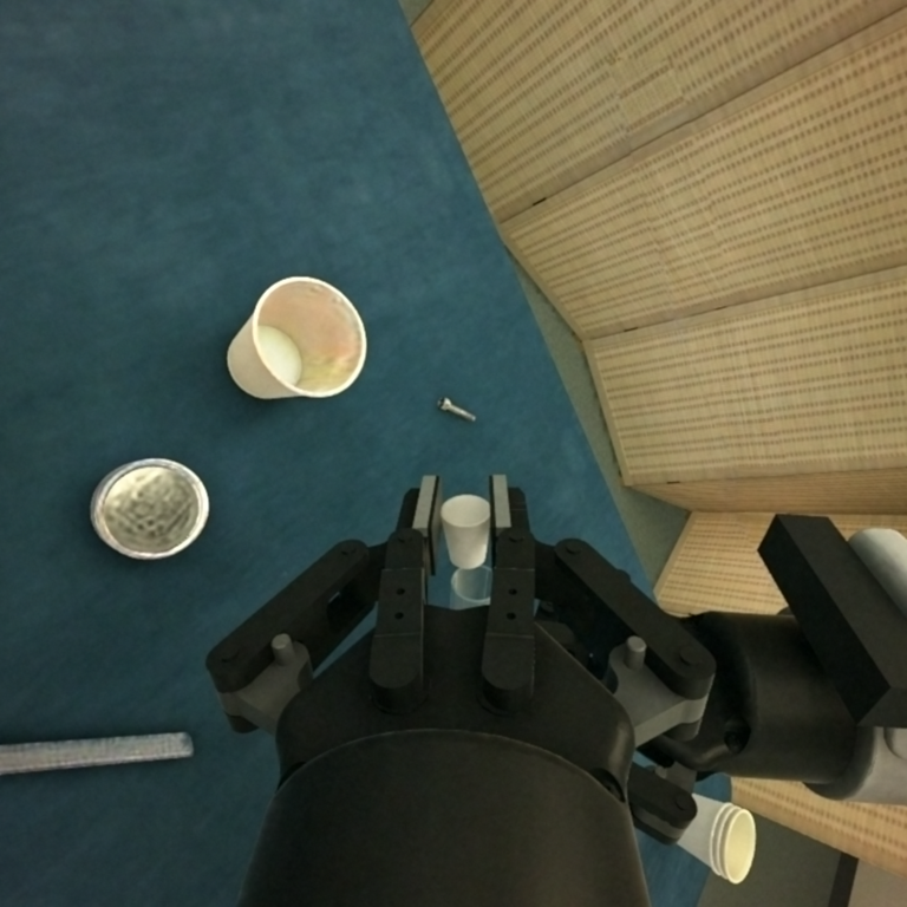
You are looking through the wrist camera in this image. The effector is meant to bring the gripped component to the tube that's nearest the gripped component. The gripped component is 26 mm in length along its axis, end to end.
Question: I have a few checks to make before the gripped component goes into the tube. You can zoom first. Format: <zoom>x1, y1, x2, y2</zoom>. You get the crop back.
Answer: <zoom>410, 510, 550, 650</zoom>
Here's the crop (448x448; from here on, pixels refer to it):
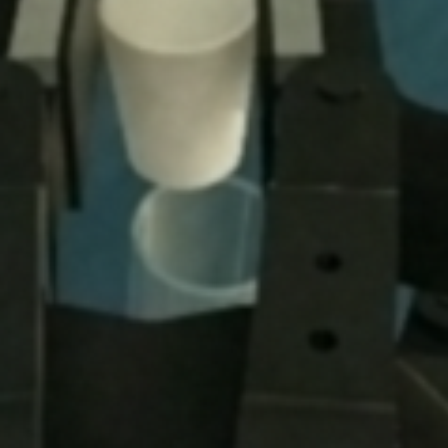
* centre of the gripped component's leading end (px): (184, 151)
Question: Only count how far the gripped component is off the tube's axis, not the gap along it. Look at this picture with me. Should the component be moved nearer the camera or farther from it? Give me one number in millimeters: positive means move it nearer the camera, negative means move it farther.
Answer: +7.8 mm
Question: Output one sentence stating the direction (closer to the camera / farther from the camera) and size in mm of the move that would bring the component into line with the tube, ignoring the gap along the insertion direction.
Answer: Move it 7.8 mm closer to the camera.
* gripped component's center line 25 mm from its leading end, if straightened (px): (197, 12)
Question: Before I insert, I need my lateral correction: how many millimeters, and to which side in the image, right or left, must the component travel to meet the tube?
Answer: 4.6 mm, right
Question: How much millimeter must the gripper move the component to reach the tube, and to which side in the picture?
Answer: 4.6 mm to the right
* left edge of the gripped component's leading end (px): (128, 149)
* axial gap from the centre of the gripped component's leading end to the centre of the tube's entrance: 5.8 mm
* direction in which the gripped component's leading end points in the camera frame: [0.04, 0.84, 0.54]
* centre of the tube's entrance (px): (211, 229)
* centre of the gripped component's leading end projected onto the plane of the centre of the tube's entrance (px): (182, 181)
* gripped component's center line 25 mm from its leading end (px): (179, 5)
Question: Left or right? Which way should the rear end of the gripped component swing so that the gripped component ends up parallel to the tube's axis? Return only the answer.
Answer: right
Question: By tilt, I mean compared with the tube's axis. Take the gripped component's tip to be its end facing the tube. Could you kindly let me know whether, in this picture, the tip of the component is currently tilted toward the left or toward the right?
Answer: The tip is tilted toward the right.
